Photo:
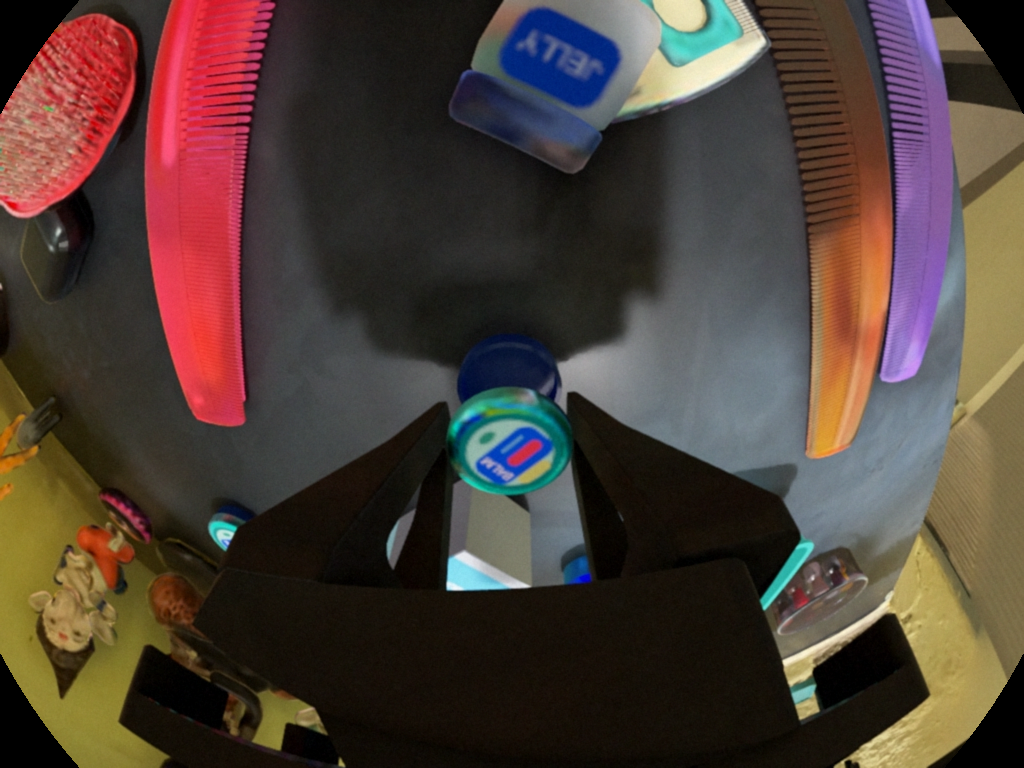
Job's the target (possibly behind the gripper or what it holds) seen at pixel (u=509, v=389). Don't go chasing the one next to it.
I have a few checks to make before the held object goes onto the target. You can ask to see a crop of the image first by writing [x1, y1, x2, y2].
[370, 240, 600, 470]
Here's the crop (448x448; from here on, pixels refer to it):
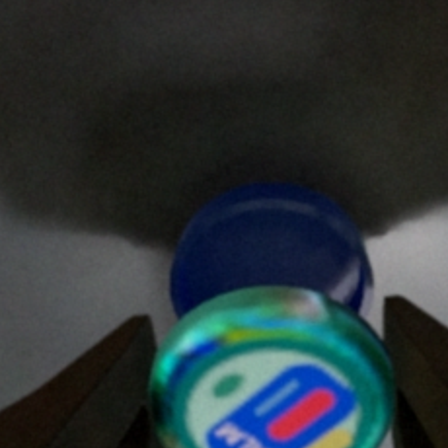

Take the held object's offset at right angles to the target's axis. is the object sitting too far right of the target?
yes

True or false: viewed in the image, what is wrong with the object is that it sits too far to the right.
True

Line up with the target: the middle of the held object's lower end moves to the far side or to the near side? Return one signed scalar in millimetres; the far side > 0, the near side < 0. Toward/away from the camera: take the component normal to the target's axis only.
-4

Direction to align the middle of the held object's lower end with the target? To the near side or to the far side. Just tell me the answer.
Near side

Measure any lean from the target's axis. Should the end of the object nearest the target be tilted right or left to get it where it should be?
right

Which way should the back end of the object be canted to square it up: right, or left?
It should be canted left.

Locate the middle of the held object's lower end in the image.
[272, 388]

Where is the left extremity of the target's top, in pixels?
[167, 288]

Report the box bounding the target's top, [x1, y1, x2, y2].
[168, 199, 374, 371]

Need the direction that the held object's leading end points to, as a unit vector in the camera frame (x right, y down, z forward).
[-0.02, -0.53, 0.85]

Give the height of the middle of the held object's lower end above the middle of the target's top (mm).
20

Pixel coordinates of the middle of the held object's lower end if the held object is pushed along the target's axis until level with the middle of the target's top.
[274, 311]
